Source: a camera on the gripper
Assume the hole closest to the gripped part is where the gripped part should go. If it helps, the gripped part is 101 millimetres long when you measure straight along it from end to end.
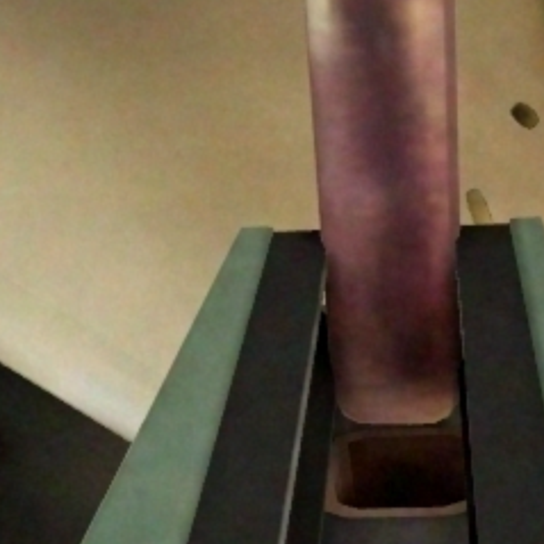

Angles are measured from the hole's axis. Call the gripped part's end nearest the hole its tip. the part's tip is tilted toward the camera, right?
yes
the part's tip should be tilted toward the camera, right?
no
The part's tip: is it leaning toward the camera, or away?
toward
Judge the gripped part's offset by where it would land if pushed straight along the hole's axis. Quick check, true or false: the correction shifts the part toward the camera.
True
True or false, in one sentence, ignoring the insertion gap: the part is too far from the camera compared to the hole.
True, it is too far from the camera.
